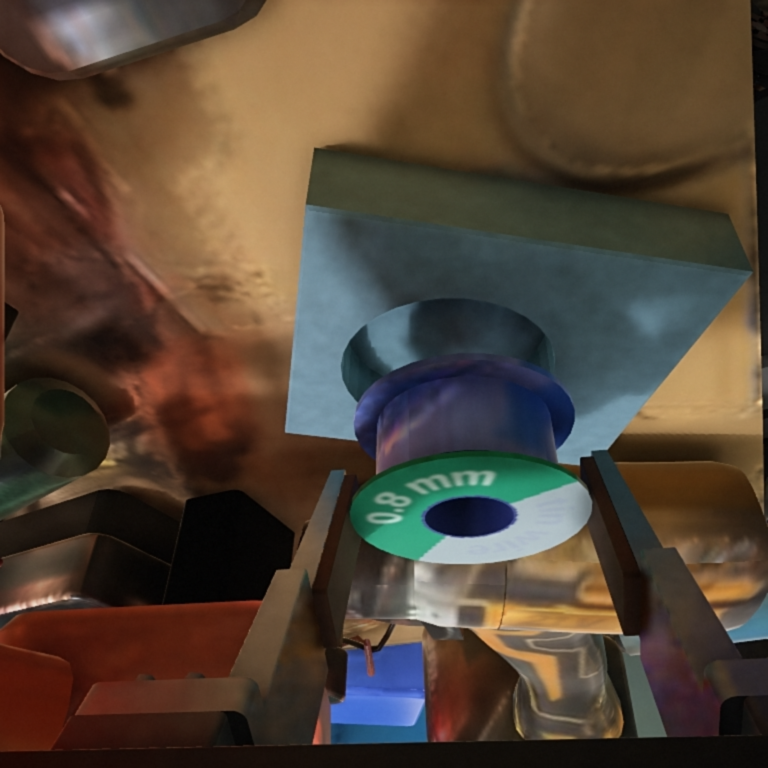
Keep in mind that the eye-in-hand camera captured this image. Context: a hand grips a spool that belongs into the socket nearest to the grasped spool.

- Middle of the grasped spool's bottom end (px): [462, 422]
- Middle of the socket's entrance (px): [446, 372]
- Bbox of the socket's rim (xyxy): [340, 298, 554, 430]
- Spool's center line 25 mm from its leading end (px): [468, 509]
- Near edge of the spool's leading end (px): [460, 353]
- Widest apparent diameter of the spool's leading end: 220 px
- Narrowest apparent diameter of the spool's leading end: 121 px
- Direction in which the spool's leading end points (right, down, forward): [0.01, -0.80, 0.60]
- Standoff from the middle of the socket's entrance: 17.2 mm
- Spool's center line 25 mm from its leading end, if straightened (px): [467, 509]
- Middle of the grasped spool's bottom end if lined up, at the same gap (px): [448, 424]
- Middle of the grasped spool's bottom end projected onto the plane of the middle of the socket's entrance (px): [459, 370]
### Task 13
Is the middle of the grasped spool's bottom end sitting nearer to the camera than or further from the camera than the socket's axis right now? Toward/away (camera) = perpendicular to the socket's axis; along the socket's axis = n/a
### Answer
Nearer
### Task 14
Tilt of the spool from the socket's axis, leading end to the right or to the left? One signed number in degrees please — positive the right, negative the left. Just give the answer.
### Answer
-1
